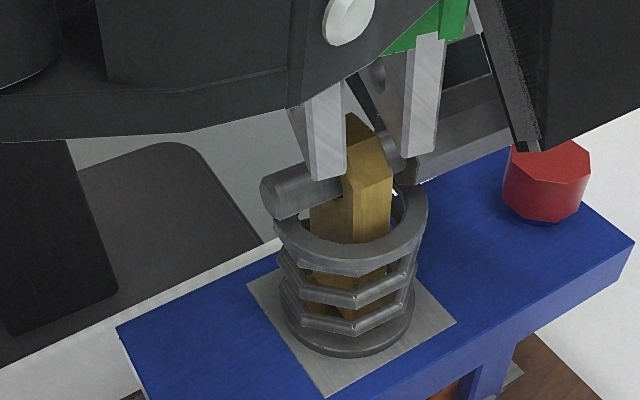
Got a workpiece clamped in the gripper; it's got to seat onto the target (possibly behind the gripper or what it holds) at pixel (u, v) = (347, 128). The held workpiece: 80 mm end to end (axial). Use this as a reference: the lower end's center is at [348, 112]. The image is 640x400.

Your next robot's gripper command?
Tilt the workpiece's top 6.4 deg away from the viewer, pivoting on its lower end. Move the workpiece 2.0 mm away from the viewer. Then guide it straight on.

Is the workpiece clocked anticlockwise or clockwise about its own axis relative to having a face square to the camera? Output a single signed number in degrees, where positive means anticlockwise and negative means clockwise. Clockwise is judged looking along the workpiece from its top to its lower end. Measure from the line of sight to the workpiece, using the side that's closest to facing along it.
17.0
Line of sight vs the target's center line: 51.4 deg
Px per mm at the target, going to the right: 5.9
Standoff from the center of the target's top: 4.9 mm
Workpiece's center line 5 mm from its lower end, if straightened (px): [349, 87]
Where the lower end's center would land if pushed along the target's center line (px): [348, 136]
